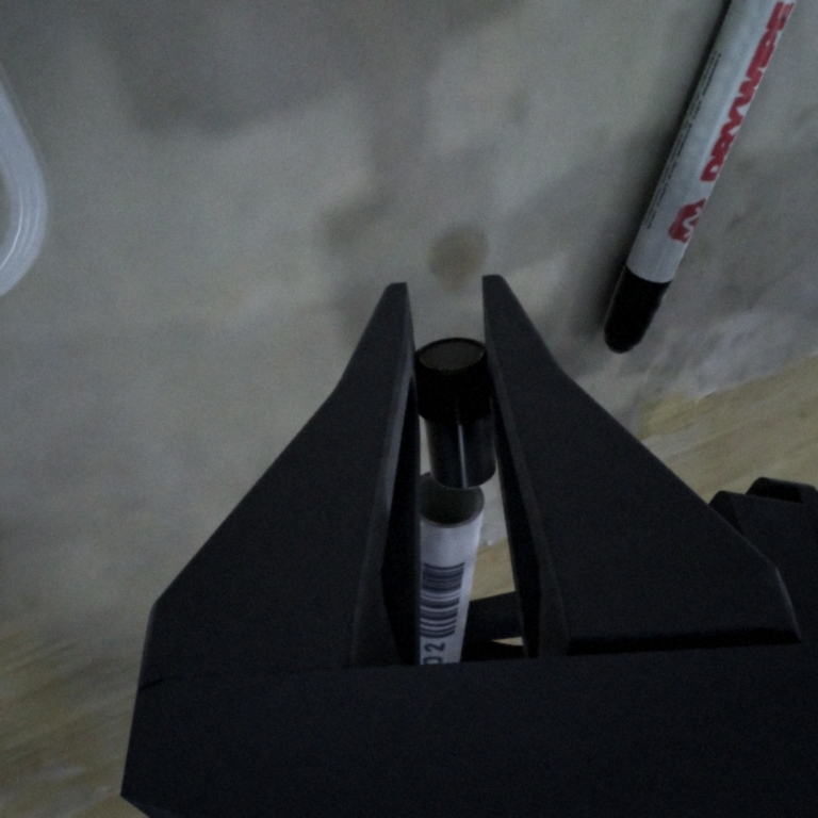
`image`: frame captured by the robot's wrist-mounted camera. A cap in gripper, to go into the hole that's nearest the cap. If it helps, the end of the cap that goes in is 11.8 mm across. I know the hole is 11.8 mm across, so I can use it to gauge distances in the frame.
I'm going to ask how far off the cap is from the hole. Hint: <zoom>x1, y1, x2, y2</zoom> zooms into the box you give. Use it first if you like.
<zoom>280, 290, 580, 590</zoom>
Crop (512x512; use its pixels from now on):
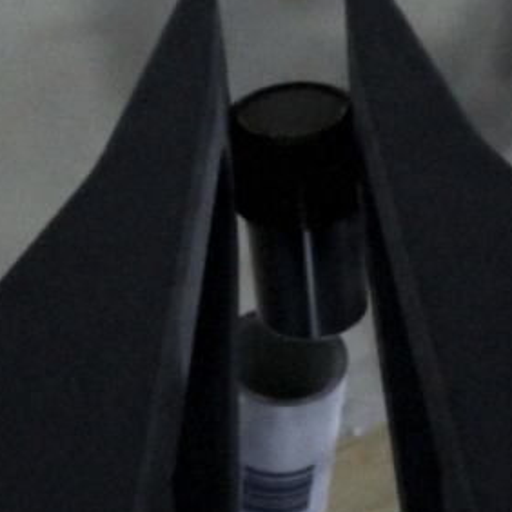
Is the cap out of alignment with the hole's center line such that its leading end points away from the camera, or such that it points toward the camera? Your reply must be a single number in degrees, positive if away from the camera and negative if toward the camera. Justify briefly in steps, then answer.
If it were straight, the cap would be seen about 43° from end-on
It's seen about 54° from end-on
Its tail end leans 54 - 43 = 11° away from the camera, so its leading end points toward the camera
Answer: -11
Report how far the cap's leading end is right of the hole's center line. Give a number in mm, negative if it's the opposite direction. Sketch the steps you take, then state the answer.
Leading end at (312, 309), hole at (282, 354)
Gap along the axis ≈ 5.0 mm
Pushed straight in, it lands at (308, 341)
Its miss has a component of 24.6 px right
Scale that way ≈ 9.41 px/mm
Offset = 24.6 / 9.41 = 2.6 mm
Answer: 2.6
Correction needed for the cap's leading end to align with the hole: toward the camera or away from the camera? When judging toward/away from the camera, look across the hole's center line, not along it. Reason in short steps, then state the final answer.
Leading end at (312, 309), hole at (282, 354)
Gap along the axis ≈ 5.0 mm
Pushed straight in, it lands at (308, 341)
Its miss has a component of 16.4 px away from the camera
Scale that way ≈ 7.04 px/mm
Offset = 16.4 / 7.04 = 2.3 mm
Answer: toward
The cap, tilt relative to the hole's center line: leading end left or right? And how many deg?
11° right
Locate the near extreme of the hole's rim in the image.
(276, 398)
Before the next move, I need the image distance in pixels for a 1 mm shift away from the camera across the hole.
7.1
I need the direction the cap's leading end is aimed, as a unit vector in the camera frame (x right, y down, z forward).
[0.12, 0.85, 0.52]
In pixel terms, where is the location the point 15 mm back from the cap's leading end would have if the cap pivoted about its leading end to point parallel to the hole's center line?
(326, 205)
